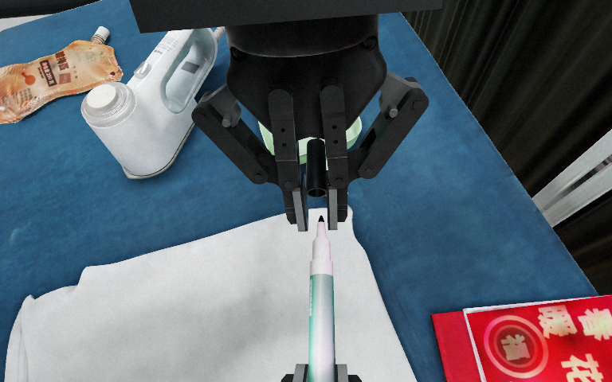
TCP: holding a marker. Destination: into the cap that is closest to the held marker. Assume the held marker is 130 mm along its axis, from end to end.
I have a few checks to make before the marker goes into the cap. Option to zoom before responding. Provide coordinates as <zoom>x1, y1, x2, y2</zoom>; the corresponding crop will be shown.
<zoom>260, 170, 360, 270</zoom>
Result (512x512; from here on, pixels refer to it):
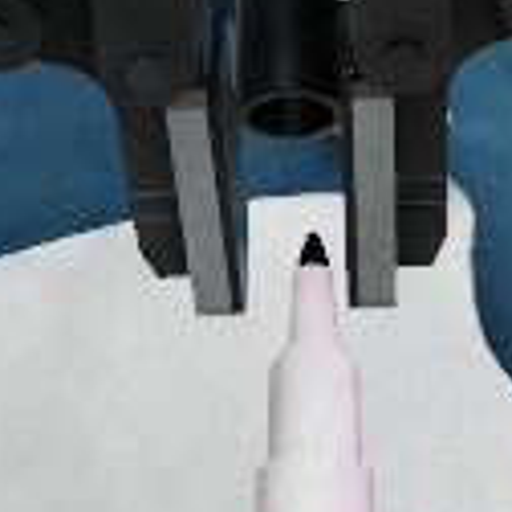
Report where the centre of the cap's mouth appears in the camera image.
(291, 117)
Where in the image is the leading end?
(313, 234)
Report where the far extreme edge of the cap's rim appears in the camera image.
(291, 136)
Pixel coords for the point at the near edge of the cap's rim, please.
(290, 96)
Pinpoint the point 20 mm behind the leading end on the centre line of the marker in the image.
(313, 371)
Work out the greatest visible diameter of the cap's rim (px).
88
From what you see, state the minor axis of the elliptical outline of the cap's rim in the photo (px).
40
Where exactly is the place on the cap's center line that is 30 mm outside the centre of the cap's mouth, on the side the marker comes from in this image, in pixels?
(295, 319)
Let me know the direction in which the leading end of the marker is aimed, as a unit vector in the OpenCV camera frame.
[0.02, -0.84, 0.54]
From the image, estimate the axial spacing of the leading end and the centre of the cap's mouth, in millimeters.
19.0
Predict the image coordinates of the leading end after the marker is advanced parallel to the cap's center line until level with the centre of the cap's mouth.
(309, 107)
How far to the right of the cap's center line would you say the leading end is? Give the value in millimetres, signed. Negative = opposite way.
2.7
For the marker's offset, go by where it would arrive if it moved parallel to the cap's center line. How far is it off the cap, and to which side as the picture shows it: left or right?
2.7 mm to the right
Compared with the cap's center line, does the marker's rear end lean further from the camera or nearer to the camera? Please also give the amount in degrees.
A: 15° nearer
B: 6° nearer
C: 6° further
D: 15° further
B
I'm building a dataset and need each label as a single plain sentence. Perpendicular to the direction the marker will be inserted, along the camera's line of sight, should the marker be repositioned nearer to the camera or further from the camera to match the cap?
It should be repositioned further from the camera.
